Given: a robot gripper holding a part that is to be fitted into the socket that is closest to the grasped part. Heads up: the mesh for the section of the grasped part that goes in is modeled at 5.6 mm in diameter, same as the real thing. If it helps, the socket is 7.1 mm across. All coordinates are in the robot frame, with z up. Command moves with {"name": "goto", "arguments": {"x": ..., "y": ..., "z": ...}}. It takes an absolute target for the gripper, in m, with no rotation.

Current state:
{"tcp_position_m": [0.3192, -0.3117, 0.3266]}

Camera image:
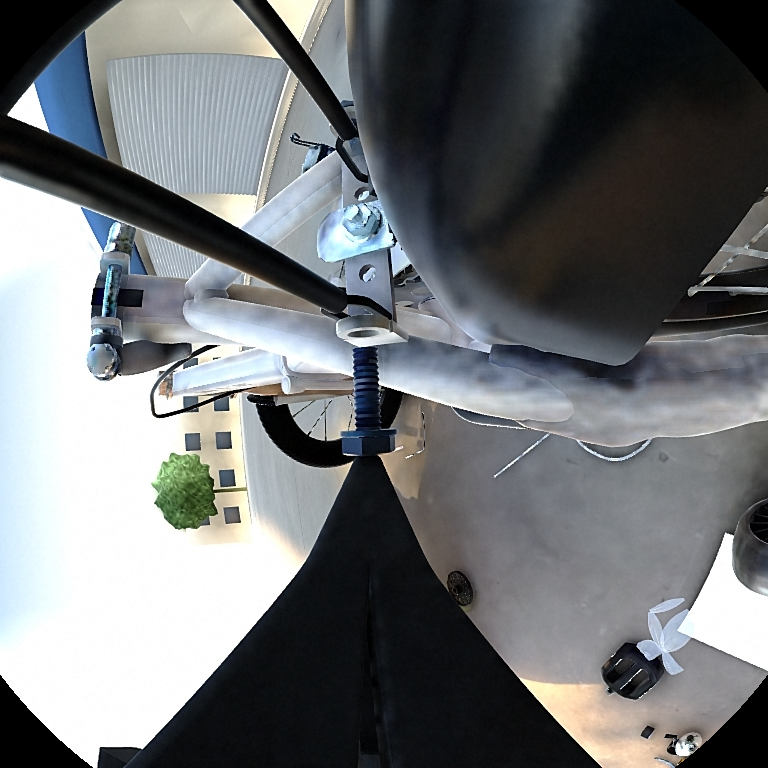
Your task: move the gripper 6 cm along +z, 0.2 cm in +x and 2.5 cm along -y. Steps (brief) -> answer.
Now at [0.3192, -0.3117, 0.3266]
Move by [0.0020, -0.0250, 0.0600]
x: 0.3192 + 0.0020 = 0.3212
y: -0.3117 - 0.0250 = -0.3367
z: 0.3266 + 0.0600 = 0.3866
=> {"name": "goto", "arguments": {"x": 0.3212, "y": -0.3367, "z": 0.3866}}
